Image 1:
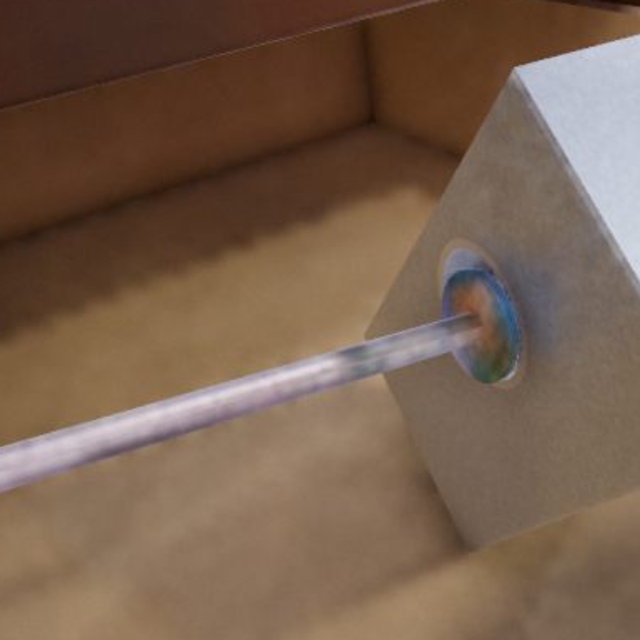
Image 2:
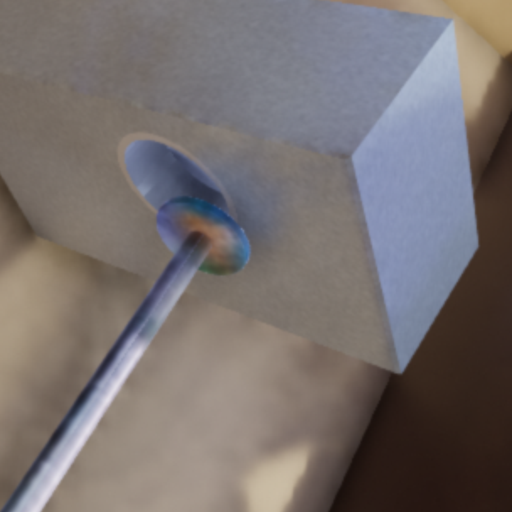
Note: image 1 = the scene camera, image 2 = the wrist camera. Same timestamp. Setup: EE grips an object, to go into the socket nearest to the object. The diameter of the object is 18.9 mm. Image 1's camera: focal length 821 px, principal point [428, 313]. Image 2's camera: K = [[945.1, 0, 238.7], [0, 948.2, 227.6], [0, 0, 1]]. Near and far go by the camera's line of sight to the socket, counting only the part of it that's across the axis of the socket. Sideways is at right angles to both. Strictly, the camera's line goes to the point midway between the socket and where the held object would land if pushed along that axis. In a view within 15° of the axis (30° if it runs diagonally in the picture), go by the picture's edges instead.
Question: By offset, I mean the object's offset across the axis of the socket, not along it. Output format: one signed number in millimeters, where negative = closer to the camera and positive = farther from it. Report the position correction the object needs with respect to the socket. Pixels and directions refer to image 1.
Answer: 9.8
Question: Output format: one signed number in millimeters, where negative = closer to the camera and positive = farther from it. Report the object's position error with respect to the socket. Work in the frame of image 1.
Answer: -9.8
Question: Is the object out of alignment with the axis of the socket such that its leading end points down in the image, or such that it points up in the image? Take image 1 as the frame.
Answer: down
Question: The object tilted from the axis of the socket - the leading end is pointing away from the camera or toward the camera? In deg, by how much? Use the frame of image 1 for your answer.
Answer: away, 7.4 degrees
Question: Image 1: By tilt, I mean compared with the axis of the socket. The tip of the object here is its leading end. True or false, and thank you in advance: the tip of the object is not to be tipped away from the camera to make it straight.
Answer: True
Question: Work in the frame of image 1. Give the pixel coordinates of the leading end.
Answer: [483, 324]
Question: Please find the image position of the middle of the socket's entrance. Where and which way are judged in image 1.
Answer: [479, 315]
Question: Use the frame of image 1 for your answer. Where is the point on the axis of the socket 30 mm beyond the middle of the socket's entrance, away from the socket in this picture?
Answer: [324, 377]
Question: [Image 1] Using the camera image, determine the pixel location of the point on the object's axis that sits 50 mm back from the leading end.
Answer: [179, 416]
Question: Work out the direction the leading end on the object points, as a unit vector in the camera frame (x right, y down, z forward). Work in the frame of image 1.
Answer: [0.83, -0.23, 0.51]
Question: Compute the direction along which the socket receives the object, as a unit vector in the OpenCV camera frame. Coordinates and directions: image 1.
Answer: [0.85, -0.33, 0.40]
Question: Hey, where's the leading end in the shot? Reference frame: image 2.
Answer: [204, 233]
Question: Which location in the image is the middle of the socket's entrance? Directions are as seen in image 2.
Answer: [176, 189]
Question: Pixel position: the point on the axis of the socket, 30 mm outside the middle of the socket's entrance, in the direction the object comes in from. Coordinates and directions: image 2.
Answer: [77, 304]
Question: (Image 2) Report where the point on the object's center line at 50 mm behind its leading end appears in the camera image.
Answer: [56, 457]
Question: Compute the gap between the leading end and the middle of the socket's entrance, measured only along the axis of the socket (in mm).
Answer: 4.9 mm
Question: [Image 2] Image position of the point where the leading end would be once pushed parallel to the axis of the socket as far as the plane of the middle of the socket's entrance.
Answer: [219, 214]
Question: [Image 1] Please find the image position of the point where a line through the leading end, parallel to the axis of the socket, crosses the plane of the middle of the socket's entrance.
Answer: [508, 314]
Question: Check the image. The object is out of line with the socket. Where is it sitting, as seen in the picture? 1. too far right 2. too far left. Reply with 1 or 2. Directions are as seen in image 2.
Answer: 1
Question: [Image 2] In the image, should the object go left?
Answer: Yes
